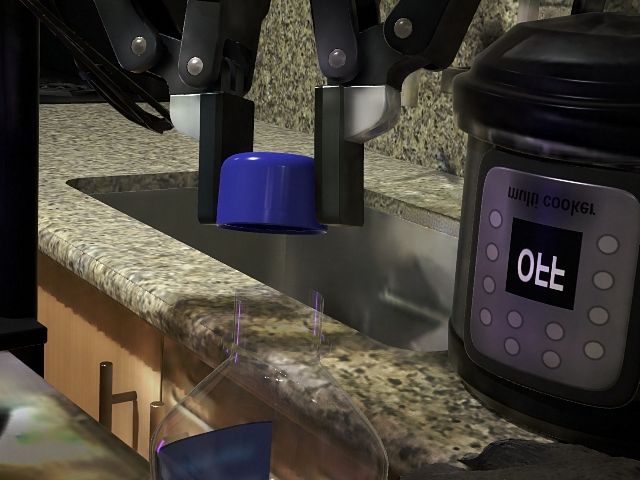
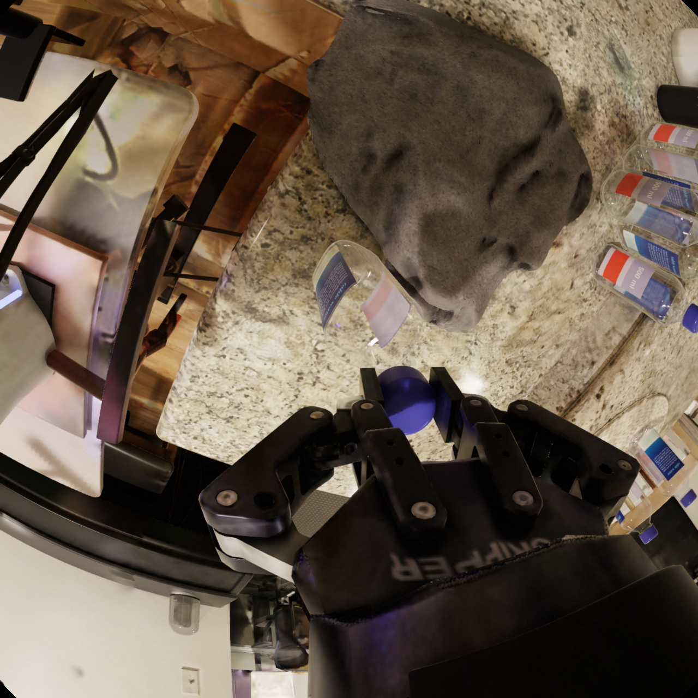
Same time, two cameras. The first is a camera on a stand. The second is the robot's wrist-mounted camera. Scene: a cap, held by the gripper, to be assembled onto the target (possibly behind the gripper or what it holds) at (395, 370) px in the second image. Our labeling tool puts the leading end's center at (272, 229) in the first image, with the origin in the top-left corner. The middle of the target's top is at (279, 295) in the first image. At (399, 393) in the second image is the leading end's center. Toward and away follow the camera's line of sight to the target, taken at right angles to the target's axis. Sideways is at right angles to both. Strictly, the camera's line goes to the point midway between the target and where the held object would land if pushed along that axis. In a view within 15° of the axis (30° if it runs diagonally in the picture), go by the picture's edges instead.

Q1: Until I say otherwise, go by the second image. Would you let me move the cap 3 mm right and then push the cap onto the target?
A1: No. Tilt the cap's tail end 18 degrees away from the camera, pivoting on its leading end. Then make that move, and guide it straight on.
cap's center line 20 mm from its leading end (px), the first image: (276, 158)
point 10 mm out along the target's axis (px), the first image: (281, 262)
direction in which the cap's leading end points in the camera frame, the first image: [-0.05, 1.00, -0.07]
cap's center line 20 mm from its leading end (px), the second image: (407, 410)
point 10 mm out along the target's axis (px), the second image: (400, 380)
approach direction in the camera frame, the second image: [-0.16, -0.53, 0.83]
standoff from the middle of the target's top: 19 mm
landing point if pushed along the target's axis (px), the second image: (390, 372)
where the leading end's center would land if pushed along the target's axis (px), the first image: (268, 295)
